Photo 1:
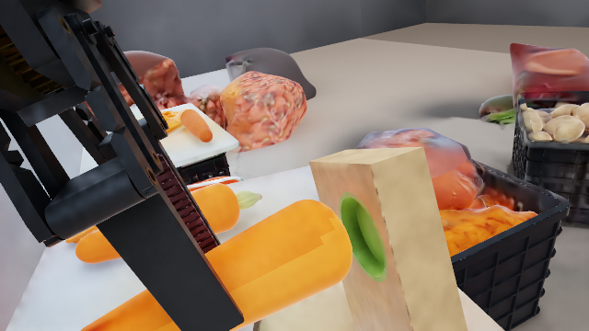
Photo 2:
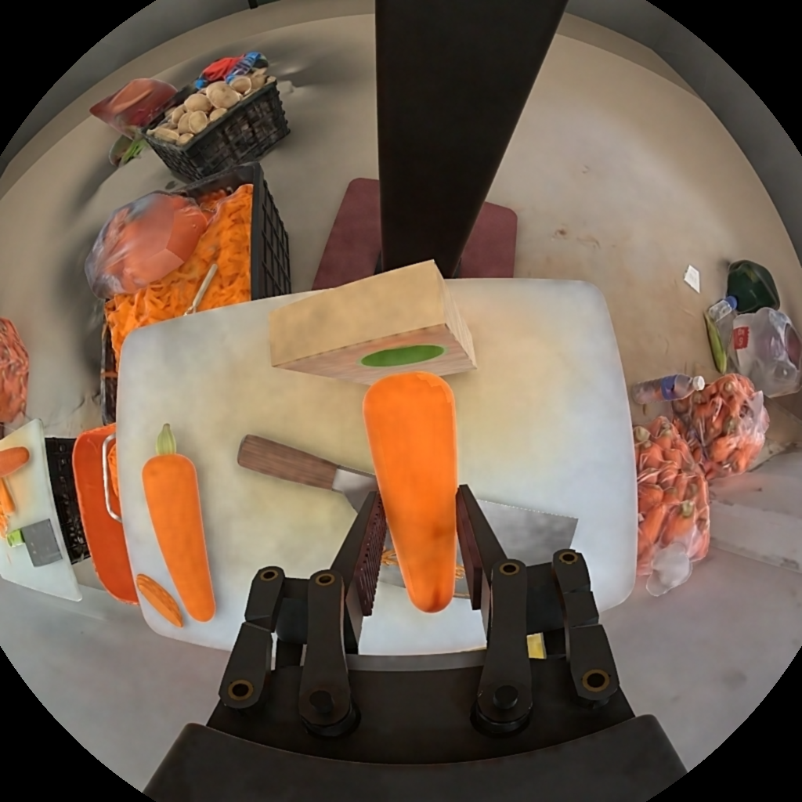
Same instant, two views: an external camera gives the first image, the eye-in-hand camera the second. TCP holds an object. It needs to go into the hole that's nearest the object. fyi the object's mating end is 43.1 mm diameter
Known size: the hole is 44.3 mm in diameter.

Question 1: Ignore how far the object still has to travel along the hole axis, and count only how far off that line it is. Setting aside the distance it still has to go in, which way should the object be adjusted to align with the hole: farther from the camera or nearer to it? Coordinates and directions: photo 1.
Farther
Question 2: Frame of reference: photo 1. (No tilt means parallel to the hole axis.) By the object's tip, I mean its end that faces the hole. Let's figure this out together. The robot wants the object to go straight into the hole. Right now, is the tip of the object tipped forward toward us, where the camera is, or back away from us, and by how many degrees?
Forward toward us, 6 degrees.
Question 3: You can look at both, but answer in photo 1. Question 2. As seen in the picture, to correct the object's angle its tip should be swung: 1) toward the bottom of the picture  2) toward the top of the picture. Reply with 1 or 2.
1
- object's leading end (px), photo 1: [341, 228]
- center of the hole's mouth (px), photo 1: [360, 236]
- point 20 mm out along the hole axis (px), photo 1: [327, 249]
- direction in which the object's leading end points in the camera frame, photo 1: [0.89, -0.41, 0.19]
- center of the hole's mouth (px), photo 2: [402, 356]
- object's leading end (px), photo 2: [404, 373]
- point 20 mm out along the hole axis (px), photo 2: [408, 394]
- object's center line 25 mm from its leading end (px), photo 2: [410, 422]
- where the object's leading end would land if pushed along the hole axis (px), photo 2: [401, 353]
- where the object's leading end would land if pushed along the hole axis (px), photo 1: [358, 222]
